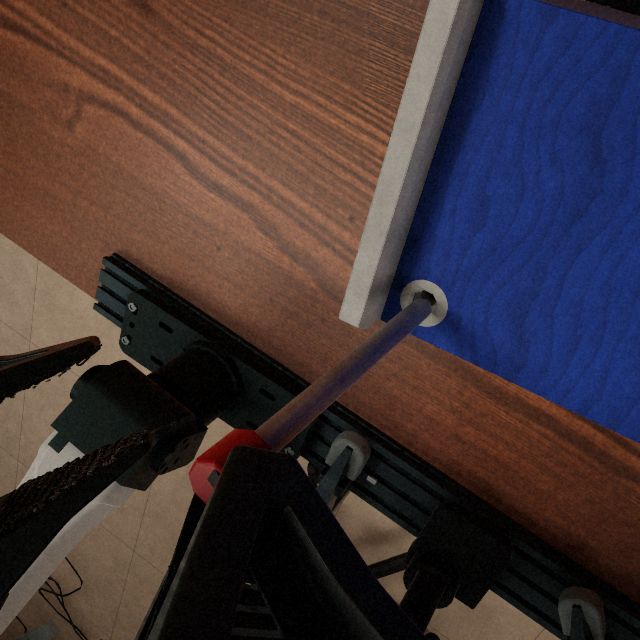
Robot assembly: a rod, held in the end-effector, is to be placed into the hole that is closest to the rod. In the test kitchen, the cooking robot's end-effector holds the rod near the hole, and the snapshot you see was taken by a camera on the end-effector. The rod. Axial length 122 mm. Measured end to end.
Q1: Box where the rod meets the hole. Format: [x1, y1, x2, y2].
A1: [370, 250, 470, 350]
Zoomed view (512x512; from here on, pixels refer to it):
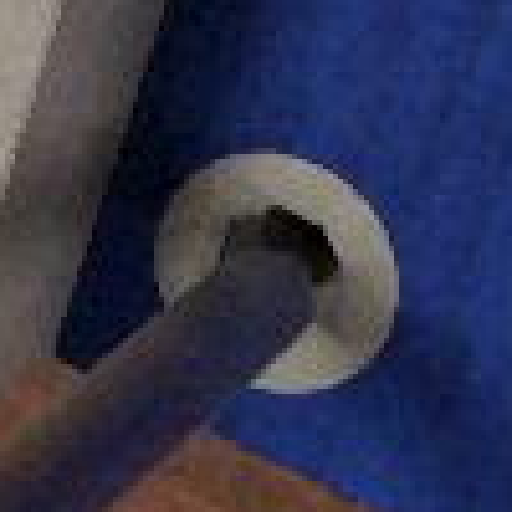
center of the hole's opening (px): (274, 273)
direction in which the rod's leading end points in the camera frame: [0.50, -0.34, 0.80]
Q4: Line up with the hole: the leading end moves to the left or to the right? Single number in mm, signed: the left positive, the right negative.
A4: 2.2
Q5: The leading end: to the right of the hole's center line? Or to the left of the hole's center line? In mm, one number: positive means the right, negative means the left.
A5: 2.2
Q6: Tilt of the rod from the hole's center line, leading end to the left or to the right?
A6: right
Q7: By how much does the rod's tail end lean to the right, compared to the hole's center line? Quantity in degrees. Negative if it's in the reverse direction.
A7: -2
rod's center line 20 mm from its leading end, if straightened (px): (184, 380)
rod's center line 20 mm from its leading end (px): (176, 373)
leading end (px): (291, 275)
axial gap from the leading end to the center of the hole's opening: 2.8 mm
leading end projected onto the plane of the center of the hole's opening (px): (304, 261)
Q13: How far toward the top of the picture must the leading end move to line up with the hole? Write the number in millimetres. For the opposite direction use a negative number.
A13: -1.3
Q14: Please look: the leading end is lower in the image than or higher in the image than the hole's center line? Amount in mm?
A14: 1.3 mm higher
